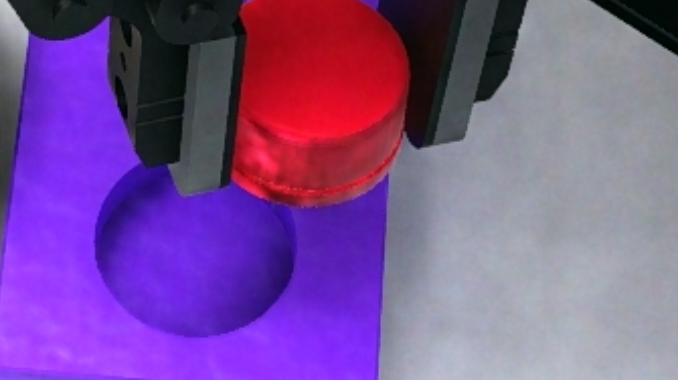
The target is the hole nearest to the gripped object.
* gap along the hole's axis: 37.1 mm
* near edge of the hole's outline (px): (184, 336)

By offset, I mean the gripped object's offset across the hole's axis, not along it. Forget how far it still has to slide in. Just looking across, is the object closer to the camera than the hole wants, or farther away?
farther away

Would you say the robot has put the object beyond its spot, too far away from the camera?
Yes
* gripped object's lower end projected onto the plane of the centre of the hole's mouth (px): (286, 232)
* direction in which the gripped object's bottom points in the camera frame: [-0.03, 0.63, 0.77]

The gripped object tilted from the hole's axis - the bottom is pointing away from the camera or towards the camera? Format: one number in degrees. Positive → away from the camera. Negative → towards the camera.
-11

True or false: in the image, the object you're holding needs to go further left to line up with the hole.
True
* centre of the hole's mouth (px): (195, 241)
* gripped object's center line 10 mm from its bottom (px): (308, 82)
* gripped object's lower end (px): (301, 124)
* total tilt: 11 degrees
